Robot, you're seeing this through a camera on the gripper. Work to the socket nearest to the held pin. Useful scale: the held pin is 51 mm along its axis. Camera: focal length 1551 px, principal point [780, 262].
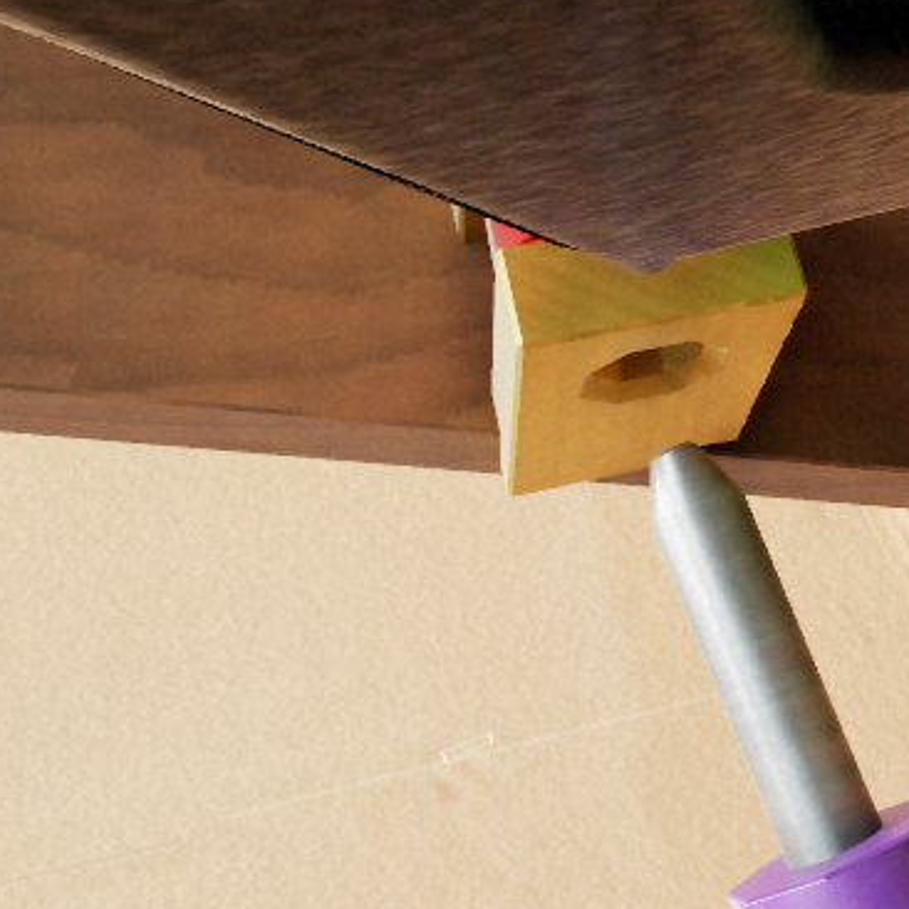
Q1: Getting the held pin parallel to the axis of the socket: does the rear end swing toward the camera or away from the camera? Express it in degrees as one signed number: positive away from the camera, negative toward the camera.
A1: -10

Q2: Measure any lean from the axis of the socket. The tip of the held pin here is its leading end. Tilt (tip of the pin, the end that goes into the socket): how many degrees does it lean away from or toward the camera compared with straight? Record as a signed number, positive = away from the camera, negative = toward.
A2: -10°

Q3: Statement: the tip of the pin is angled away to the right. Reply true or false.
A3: false

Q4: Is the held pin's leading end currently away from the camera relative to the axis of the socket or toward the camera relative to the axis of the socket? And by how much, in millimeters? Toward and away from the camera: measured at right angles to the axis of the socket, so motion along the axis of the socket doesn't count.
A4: away, 7.0 mm

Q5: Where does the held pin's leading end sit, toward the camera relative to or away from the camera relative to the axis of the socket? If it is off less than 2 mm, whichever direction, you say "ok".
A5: away

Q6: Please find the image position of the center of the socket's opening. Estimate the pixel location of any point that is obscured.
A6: [653, 372]

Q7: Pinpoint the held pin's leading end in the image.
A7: [672, 448]

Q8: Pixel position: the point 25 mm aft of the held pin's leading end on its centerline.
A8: [835, 846]

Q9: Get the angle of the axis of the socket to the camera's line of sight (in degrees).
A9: 71°

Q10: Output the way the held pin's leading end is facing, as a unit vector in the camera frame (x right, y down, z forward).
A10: [-0.39, -0.90, 0.18]

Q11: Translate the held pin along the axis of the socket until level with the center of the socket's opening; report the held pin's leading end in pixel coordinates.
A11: [661, 408]
